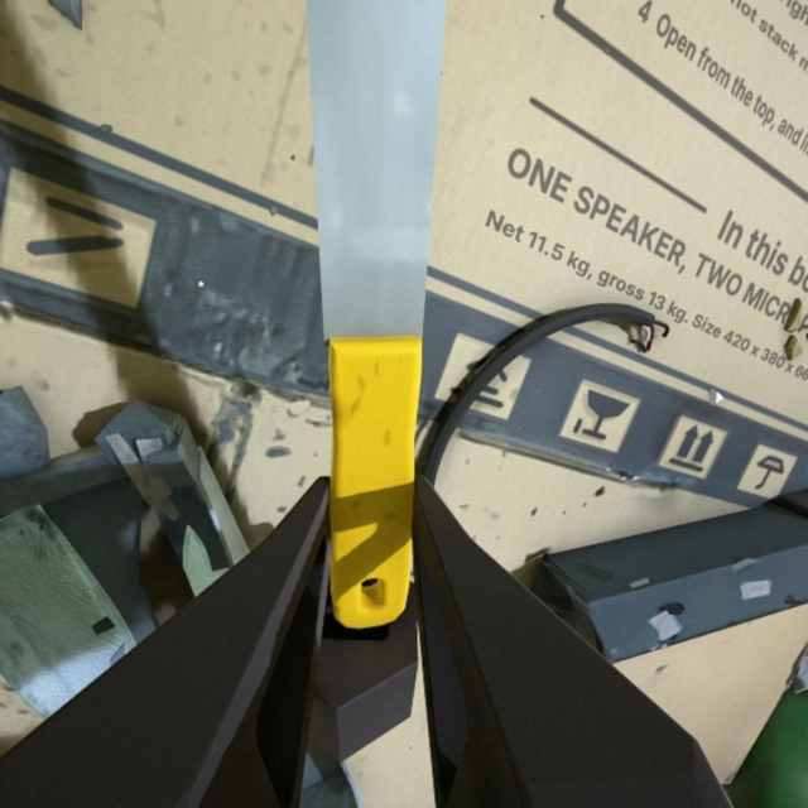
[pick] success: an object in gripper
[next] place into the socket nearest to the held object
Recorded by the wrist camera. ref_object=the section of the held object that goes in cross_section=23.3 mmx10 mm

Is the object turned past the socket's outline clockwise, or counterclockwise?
counterclockwise

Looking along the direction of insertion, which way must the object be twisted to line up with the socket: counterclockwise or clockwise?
clockwise

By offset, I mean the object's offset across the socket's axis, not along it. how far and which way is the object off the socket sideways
7.0 mm right
